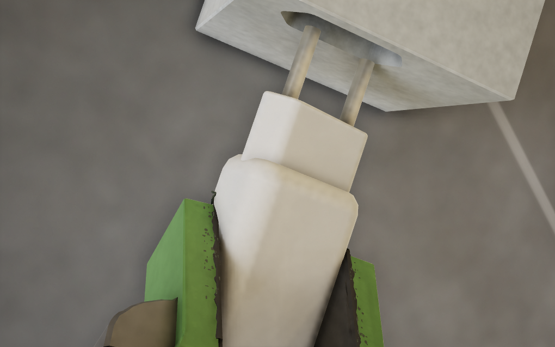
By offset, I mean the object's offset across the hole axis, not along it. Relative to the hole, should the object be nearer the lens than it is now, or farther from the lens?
Nearer
